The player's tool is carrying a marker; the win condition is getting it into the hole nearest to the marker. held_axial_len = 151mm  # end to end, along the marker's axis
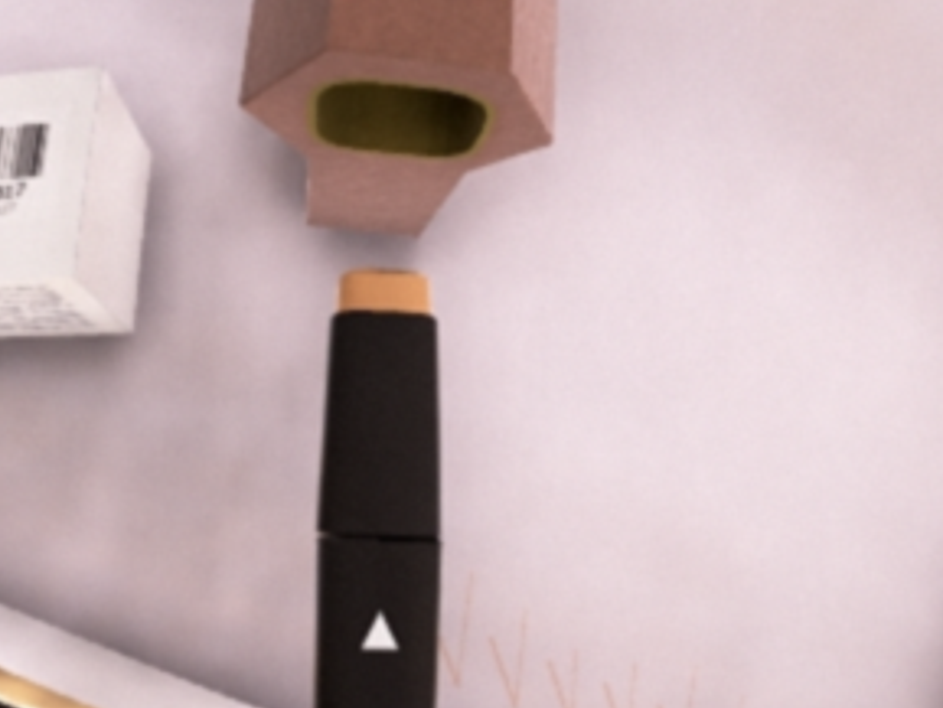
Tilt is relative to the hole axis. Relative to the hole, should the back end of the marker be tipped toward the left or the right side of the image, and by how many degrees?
Toward the left side, 3 degrees
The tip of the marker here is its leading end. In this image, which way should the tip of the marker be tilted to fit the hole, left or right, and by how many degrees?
Right, 3 degrees
